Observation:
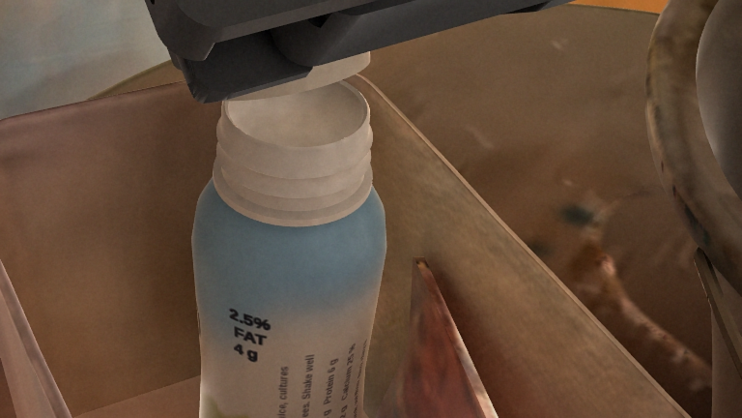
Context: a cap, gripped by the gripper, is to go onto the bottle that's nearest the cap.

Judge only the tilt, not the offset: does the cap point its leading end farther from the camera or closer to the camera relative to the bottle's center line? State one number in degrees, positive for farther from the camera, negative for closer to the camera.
-18
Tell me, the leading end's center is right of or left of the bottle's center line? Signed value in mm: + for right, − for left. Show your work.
Leading end at (282, 74), bottle at (296, 106)
Gap along the axis ≈ 9.0 mm
Pushed straight on, it lands at (280, 107)
Its miss has a component of 15.6 px left
Scale that way ≈ 4.31 px/mm
Offset = 15.6 / 4.31 = 3.6 mm
=> -3.6
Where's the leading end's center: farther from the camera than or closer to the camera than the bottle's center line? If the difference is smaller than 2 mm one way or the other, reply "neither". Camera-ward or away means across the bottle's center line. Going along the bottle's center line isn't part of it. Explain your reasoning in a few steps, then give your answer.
Leading end at (282, 74), bottle at (296, 106)
Gap along the axis ≈ 9.0 mm
Pushed straight on, it lands at (280, 107)
Its miss has a component of 2.0 px closer to the camera
Scale that way ≈ 2.36 px/mm
Offset = 2.0 / 2.36 = 0.8 mm
=> neither
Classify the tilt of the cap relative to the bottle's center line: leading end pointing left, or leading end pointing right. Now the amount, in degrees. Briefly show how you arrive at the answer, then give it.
Leading end at (282, 74)
10 mm back along its center line: (274, 31)
If it were straight, that would be at (283, 35)
The difference has a component of 10.1 px left
At about 4.49 px/mm, that's 10.1 / 4.49 = 2.2 mm
Its rear end leans asin(2.2 / 10) = 13° that way, so its leading end points right
=> Right, 13°
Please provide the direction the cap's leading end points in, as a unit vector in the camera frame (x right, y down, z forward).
[0.16, 0.93, 0.34]
